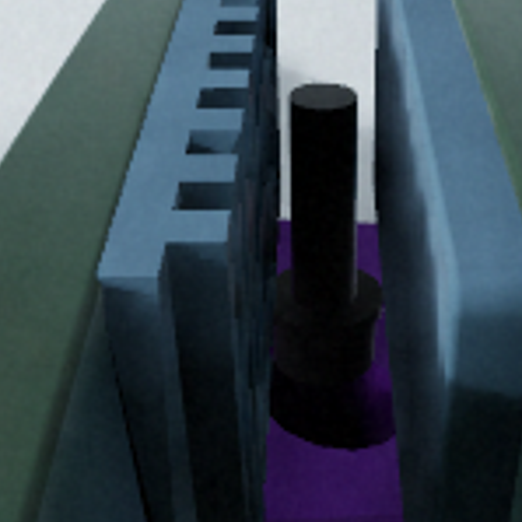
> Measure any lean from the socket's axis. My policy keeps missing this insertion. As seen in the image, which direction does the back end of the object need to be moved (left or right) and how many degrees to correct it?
Right, 12 degrees

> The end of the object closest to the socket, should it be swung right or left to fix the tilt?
It should be swung left.

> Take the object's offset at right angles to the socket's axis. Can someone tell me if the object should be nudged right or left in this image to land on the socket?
It should be nudged right.

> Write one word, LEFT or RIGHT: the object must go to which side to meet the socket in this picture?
RIGHT
